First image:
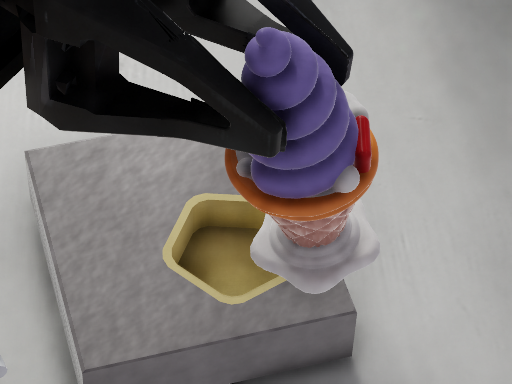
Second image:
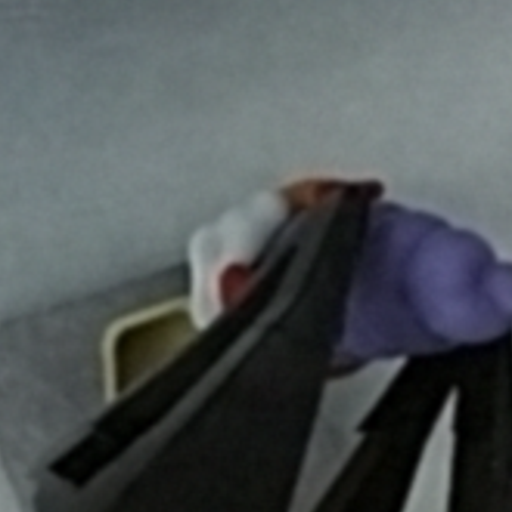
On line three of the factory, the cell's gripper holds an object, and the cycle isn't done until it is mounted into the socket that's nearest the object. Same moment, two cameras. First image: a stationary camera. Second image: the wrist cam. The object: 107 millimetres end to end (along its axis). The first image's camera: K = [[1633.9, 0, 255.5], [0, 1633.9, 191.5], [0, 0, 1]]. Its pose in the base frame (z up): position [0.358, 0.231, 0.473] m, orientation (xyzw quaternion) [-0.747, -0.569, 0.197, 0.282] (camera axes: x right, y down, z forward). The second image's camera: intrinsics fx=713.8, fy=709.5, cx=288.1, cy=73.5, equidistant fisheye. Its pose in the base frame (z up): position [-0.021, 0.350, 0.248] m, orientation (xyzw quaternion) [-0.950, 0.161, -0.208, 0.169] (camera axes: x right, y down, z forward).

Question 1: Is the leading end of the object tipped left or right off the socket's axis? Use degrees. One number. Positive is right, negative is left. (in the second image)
-1
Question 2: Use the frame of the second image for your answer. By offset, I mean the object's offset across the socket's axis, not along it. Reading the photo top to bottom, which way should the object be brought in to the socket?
Toward the bottom
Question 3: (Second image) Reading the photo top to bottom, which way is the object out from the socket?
Toward the top
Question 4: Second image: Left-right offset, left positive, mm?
-16.1 mm
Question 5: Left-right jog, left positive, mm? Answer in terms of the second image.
16.1 mm
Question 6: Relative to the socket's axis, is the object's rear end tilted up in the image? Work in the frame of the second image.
no
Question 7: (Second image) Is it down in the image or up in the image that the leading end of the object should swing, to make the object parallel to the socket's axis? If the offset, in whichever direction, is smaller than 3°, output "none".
down
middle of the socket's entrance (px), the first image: [234, 244]
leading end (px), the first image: [315, 241]
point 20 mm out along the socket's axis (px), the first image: [234, 207]
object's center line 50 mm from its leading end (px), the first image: [302, 139]
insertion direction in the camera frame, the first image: [-0.03, 0.65, 0.76]
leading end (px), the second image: [255, 276]
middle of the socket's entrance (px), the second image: [178, 374]
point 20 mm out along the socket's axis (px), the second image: [192, 375]
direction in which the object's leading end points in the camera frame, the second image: [-0.35, 0.26, 0.90]
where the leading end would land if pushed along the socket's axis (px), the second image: [230, 287]
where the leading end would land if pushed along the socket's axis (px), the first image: [311, 291]
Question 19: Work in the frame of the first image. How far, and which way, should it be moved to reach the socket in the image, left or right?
27.4 mm left
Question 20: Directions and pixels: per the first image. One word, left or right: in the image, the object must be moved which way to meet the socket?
left
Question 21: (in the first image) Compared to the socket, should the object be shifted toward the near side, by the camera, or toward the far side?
Toward the far side, 18.5 mm.
